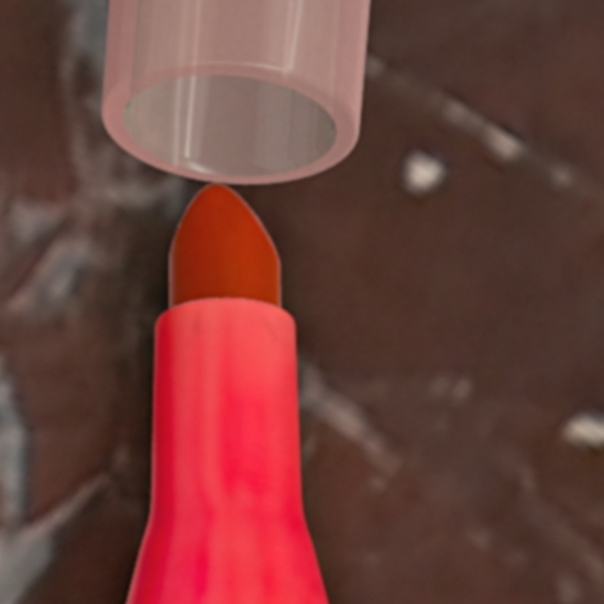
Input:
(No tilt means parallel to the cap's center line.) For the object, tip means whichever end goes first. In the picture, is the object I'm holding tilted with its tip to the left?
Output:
Yes
